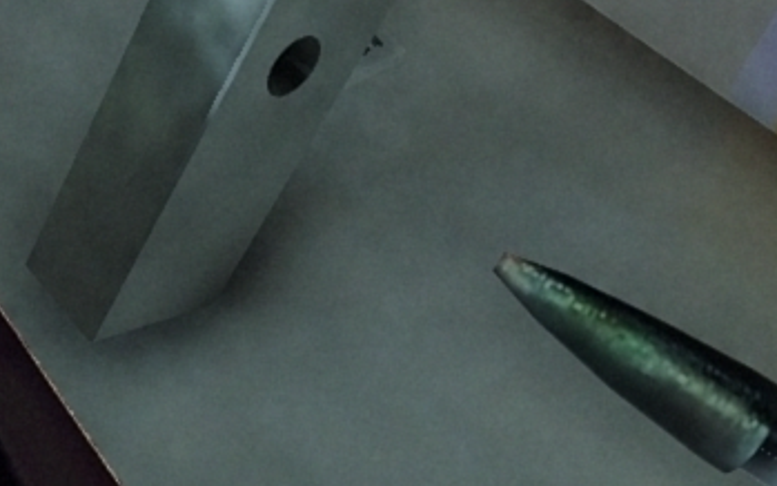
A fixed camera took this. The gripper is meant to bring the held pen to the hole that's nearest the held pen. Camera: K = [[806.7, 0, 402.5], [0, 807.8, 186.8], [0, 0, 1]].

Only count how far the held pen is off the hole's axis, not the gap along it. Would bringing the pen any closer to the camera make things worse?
No
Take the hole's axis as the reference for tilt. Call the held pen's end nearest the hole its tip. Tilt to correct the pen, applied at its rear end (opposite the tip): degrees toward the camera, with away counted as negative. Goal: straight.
9.3°
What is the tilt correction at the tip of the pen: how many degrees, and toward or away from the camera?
9.3° away from the camera
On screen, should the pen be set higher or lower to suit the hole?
higher
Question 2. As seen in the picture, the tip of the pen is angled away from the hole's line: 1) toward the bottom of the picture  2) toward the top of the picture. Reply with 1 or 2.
1
